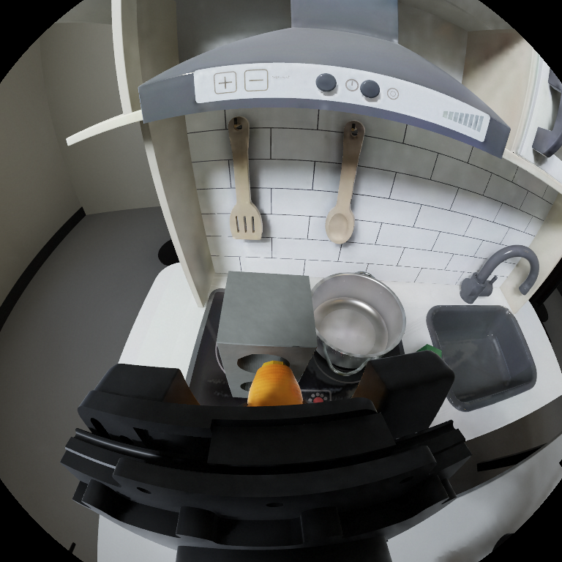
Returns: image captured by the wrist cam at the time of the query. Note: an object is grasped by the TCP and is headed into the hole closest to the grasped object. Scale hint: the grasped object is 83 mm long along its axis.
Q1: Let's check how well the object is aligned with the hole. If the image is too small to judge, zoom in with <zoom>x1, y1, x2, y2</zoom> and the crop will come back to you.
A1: <zoom>190, 310, 340, 460</zoom>
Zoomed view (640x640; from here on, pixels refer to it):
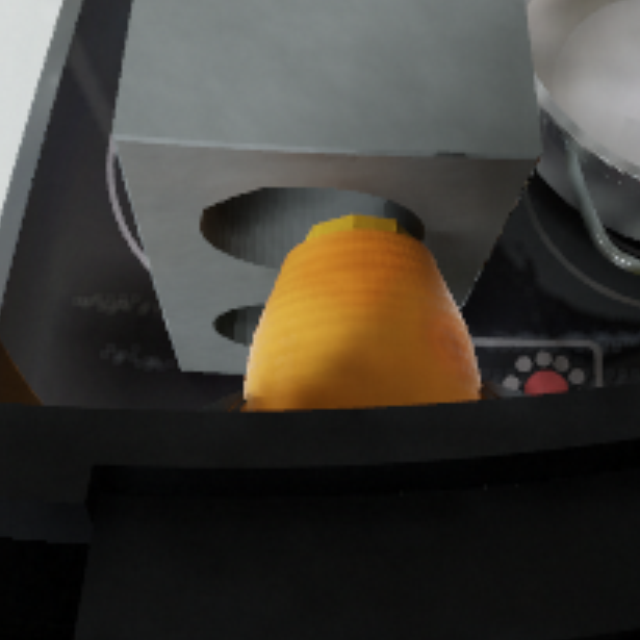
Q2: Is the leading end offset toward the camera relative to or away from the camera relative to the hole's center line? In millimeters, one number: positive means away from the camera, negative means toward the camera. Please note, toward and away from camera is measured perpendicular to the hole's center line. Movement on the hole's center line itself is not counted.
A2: -1
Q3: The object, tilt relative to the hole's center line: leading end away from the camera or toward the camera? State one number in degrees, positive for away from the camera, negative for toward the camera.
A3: 8
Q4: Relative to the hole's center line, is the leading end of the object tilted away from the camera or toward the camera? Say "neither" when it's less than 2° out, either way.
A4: Away
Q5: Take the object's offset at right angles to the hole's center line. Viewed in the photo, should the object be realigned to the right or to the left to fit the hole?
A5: Left
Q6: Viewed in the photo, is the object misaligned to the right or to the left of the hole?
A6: Right
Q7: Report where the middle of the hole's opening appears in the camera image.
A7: [310, 233]
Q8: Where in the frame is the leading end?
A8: [357, 241]
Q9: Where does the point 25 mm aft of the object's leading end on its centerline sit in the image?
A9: [361, 376]
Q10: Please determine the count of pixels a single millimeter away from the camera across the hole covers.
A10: 2.2
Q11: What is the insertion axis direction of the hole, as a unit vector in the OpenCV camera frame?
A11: [-0.02, -0.73, 0.68]
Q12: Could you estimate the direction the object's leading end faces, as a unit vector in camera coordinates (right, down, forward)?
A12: [-0.04, -0.63, 0.78]
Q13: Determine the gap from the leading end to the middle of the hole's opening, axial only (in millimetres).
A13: 2 mm
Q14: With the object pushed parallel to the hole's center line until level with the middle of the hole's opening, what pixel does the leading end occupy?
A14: [357, 232]
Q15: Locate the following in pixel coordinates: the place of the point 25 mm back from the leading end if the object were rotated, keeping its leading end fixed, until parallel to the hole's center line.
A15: [358, 383]
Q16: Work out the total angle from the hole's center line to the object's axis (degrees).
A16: 8°
